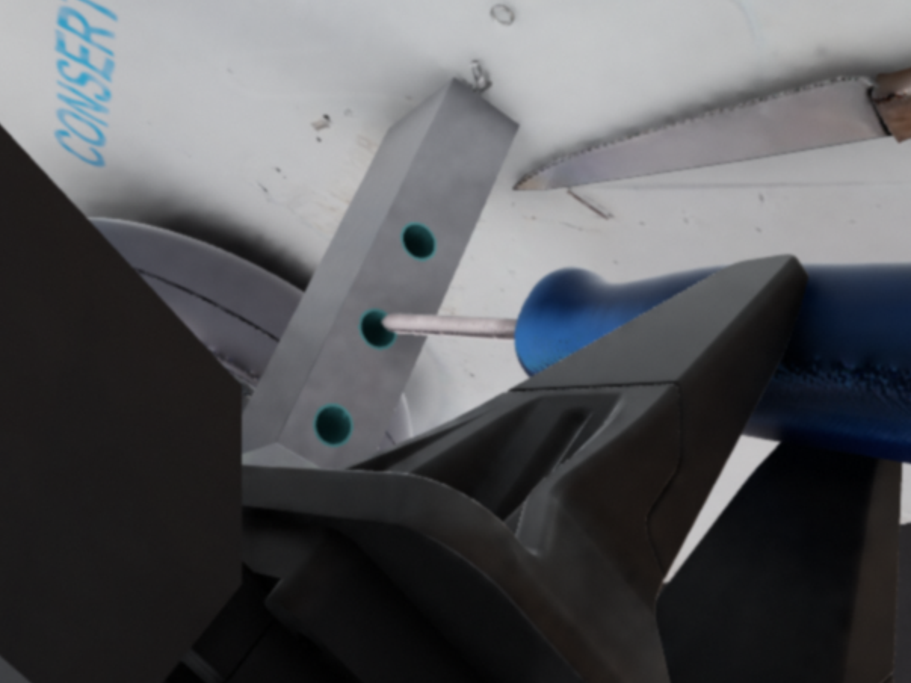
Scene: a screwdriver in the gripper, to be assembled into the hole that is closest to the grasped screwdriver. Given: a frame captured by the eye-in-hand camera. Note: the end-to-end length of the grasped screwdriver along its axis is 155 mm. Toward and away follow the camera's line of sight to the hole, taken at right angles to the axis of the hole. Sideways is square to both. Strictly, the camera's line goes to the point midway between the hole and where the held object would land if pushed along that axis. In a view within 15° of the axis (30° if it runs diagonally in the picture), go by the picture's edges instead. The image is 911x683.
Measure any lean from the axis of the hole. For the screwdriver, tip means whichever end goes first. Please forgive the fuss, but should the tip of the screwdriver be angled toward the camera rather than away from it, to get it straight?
Yes
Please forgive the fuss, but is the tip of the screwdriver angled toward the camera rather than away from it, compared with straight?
No
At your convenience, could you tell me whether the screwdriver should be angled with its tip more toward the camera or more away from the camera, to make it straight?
Toward
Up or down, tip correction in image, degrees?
Down 13°
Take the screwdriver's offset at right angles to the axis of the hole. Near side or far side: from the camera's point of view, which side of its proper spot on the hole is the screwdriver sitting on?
Near side
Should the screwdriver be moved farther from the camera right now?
Yes
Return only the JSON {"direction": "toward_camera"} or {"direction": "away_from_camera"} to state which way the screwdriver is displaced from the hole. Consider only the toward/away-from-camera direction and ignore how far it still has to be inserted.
{"direction": "toward_camera"}
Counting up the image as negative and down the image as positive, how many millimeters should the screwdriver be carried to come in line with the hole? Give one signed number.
+0.9 mm
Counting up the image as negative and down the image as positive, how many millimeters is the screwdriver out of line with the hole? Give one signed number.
-0.9 mm
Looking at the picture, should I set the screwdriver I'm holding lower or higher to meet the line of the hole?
lower
